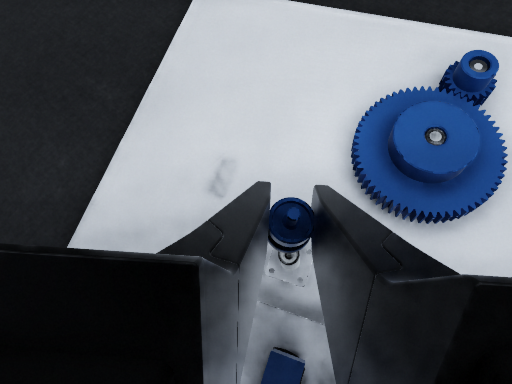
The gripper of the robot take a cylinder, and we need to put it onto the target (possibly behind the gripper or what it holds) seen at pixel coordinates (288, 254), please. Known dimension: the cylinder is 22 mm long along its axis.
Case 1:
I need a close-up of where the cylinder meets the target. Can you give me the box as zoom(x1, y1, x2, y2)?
zoom(250, 180, 350, 280)
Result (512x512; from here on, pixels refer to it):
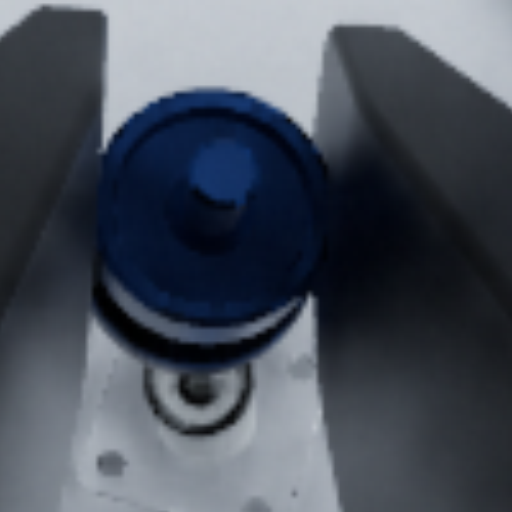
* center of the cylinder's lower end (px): [193, 258]
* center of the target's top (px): [198, 379]
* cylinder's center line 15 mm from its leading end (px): [213, 203]
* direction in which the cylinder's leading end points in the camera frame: [0.01, 0.29, 0.96]
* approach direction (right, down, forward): [0.12, 0.35, 0.93]
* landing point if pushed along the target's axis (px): [211, 357]
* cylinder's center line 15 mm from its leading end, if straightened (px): [181, 188]
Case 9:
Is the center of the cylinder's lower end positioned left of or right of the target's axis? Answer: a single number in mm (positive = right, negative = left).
1.0
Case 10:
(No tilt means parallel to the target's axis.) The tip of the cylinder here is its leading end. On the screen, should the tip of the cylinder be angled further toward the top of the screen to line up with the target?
No
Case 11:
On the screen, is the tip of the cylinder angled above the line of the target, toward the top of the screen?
Yes
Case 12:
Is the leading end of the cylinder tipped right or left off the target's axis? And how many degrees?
6.5 degrees left
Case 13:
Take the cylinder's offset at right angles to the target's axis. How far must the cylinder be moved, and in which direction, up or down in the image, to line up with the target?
1.6 mm down
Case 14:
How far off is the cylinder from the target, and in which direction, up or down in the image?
1.6 mm up
